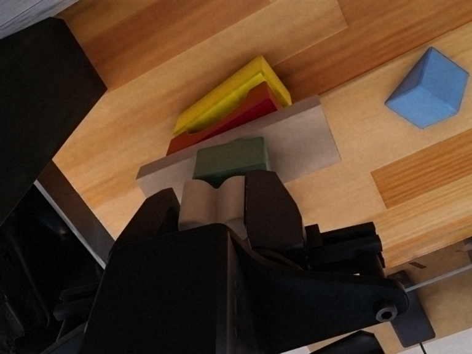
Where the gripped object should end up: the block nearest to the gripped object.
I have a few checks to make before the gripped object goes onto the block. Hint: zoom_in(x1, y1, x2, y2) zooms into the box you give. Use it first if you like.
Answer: zoom_in(130, 90, 340, 300)
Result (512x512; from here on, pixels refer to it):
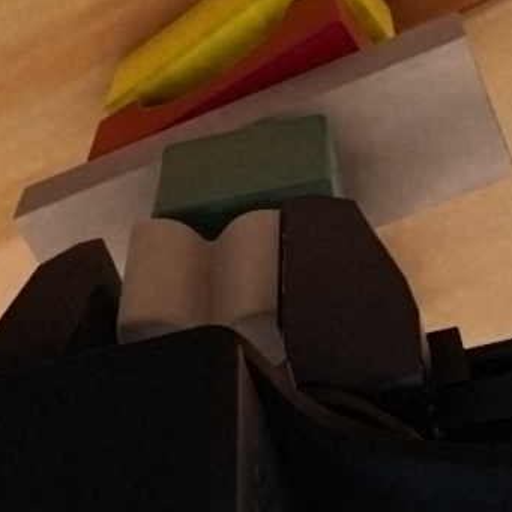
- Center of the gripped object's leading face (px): [216, 276]
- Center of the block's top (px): [257, 278]
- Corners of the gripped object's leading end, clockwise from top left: [127, 215], [290, 205], [298, 333], [147, 342]
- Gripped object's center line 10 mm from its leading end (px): [214, 316]
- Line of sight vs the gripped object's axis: 36 degrees
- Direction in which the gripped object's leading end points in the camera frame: [-0.01, -0.55, 0.84]
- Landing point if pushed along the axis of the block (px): [217, 260]
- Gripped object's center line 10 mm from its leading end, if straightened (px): [213, 310]
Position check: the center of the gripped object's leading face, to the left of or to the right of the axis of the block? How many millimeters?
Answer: Left, 7 mm
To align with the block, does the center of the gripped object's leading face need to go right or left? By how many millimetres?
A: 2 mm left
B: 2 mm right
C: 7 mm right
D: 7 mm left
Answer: C
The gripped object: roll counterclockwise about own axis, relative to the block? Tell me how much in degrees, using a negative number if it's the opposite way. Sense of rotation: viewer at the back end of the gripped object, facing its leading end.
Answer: -8
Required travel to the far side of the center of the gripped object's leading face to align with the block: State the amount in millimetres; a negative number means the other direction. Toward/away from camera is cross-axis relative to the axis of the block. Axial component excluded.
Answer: 3
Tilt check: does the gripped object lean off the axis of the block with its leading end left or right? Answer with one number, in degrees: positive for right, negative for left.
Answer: -1
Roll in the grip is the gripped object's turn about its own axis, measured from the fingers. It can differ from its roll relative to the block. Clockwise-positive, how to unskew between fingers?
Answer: -12°
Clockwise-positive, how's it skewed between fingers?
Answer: +12°
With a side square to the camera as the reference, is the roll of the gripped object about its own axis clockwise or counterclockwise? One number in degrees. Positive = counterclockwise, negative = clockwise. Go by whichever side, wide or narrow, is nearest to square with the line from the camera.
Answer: 6
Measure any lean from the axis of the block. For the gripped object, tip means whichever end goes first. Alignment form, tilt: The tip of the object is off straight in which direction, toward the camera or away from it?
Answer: The tip is off straight by 5° toward the camera.
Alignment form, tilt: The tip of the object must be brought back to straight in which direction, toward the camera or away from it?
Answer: The tip must be brought back 5° away from the camera.
